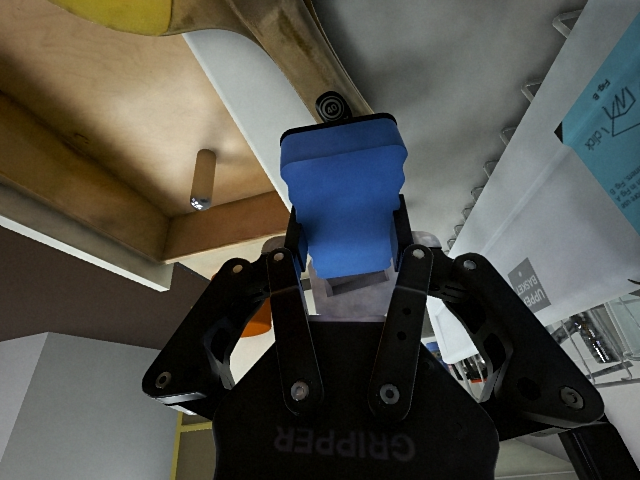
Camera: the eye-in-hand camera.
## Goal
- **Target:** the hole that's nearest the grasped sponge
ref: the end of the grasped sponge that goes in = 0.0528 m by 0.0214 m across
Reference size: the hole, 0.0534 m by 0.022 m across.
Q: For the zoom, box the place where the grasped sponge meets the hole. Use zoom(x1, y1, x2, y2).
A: zoom(210, 90, 440, 320)
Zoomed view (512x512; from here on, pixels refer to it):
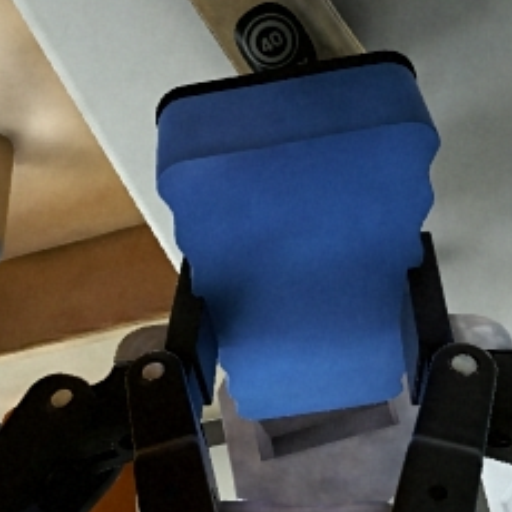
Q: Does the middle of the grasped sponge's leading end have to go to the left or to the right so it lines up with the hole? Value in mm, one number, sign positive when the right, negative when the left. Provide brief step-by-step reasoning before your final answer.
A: Leading end at [316, 382], hole at [322, 415]
Gap along the axis ≈ 34.8 mm
Pushed straight in, it lands at [331, 419]
Its miss has a component of 7.0 px to the right
Scale that way ≈ 2.66 px/mm
Offset = 7.0 / 2.66 = 2.6 mm
Final answer: -2.6
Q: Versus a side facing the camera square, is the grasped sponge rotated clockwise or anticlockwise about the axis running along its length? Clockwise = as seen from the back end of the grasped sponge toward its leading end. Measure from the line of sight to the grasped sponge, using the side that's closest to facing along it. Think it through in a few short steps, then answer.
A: Across its leading end, its midline runs from [247, 393] to [386, 372]
Square to the camera, that would run from [247, 389] to [387, 376]
So it's rolled about 4° anticlockwise
Final answer: Anticlockwise
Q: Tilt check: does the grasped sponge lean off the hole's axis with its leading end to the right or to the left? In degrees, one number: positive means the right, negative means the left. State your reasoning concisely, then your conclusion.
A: Leading end at [316, 382]
50 mm back along its center line: [307, 289]
If it were straight, that would be at [285, 306]
The difference has a component of 26.9 px to the right
At about 3.89 px/mm, that's 26.9 / 3.89 = 6.9 mm
Its back end leans asin(6.9 / 50) = 8° that way, so its leading end points to the left
Final answer: -8
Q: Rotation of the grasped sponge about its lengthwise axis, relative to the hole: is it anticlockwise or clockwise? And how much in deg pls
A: 5° clockwise
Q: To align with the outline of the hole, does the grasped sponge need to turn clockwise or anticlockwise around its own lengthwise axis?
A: Anticlockwise
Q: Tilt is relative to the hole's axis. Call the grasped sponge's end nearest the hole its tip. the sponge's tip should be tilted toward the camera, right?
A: no
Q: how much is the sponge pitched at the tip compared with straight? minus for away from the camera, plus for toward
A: +3°
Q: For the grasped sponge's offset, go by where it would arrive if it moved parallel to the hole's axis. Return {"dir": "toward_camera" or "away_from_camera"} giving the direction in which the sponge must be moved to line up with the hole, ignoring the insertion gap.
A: {"dir": "away_from_camera"}
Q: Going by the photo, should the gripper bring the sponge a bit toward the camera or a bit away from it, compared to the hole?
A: A bit away from the camera, 2.5 mm.
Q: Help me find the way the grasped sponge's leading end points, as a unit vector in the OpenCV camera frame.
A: [0.15, 0.55, 0.82]
